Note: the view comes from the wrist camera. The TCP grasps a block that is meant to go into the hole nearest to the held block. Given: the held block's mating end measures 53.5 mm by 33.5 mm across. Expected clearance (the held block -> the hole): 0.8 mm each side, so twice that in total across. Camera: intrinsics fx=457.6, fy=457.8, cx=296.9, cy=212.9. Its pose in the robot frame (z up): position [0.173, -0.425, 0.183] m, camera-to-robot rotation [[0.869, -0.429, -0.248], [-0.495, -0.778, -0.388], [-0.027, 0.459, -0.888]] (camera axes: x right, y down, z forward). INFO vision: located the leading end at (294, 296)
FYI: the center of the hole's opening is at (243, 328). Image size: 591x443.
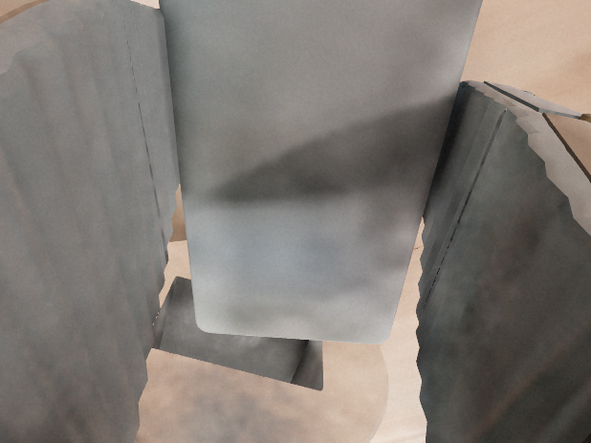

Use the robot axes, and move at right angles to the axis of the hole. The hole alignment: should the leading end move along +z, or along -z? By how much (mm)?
-z, 3.4 mm
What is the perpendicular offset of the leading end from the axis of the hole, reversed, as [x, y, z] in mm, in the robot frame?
[-7.5, 8.2, -3.4]
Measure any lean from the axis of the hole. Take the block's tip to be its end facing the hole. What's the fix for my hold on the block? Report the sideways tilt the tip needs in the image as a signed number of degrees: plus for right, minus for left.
-13°
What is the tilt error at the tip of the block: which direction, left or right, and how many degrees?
Right, 13°
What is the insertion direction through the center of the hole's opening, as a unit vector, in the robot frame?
[-0.74, -0.67, 0.00]
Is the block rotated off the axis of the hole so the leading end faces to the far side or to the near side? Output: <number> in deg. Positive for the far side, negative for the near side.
12
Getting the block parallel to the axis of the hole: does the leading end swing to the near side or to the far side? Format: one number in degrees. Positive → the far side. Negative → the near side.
-12
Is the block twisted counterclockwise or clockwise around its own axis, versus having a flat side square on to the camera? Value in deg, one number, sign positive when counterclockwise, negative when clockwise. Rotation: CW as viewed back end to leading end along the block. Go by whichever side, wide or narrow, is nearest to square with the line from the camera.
1
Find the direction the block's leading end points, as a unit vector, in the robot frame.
[-0.54, -0.82, -0.16]
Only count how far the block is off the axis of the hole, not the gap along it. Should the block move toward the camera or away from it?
away
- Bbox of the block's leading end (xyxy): [199, 254, 384, 347]
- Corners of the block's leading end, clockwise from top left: (220, 254), (373, 264), (384, 347), (199, 335)
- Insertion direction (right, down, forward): [-0.31, 0.84, 0.44]
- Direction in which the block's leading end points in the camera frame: [-0.06, 0.80, 0.60]
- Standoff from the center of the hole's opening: 20.7 mm
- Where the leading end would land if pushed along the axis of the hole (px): (275, 344)
